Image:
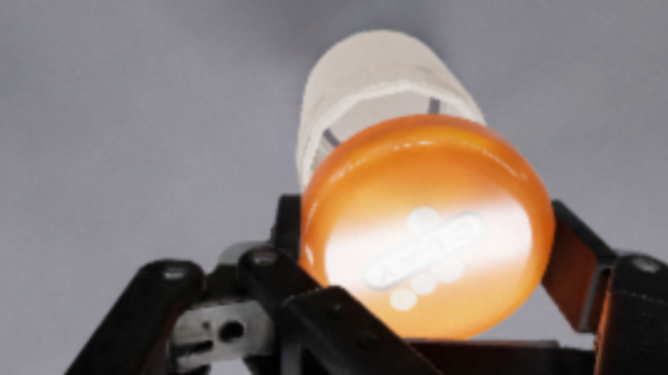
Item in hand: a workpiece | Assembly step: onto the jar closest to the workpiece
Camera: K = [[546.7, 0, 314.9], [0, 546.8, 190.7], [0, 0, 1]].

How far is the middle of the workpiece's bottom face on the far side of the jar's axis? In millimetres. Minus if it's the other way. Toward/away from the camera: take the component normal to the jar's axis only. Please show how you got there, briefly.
Leading end at (417, 227), jar at (398, 178)
Gap along the axis ≈ 26.7 mm
Pushed straight on, it lands at (406, 188)
Its miss has a component of 12.4 px further from the camera
Scale that way ≈ 2.62 px/mm
Offset = 12.4 / 2.62 = 4.7 mm
Answer: 4.7
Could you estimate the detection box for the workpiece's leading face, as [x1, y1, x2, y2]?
[297, 113, 540, 321]
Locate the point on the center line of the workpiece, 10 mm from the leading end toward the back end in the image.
(423, 245)
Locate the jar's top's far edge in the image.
(420, 255)
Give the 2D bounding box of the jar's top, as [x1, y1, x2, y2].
[303, 85, 493, 258]
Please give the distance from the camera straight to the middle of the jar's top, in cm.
18.8 cm
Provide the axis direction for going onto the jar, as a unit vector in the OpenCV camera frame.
[0.02, -0.44, 0.90]
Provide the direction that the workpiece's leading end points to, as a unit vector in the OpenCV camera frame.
[0.00, -0.45, 0.89]
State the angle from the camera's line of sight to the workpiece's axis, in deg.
32
